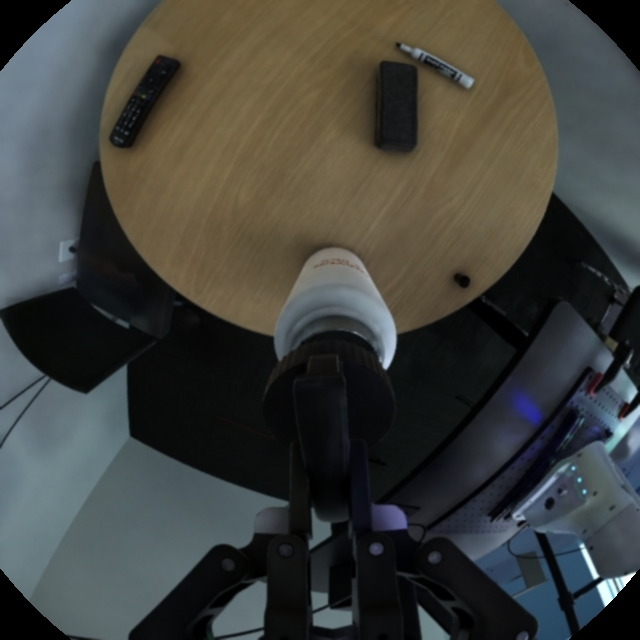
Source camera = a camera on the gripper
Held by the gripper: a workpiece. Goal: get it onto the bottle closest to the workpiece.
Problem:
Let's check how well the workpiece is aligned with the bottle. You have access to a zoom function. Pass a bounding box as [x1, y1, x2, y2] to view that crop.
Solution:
[230, 270, 530, 570]
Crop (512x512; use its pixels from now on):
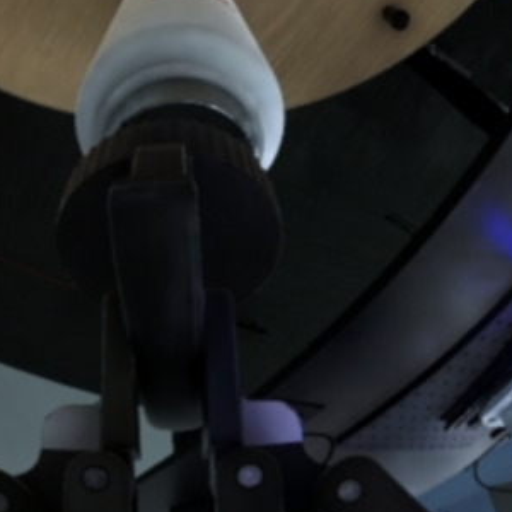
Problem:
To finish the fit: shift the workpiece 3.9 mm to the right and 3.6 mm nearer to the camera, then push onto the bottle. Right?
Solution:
Yes. It's already straight, so go ahead.
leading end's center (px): [169, 211]
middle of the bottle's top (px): [180, 170]
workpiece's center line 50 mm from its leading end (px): [169, 328]
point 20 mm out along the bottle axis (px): [181, 203]
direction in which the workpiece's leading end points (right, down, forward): [0.03, -0.36, 0.93]
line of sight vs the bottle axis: 32 degrees
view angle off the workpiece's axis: 37 degrees
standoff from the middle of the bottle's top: 19.6 mm
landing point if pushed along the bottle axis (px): [170, 179]
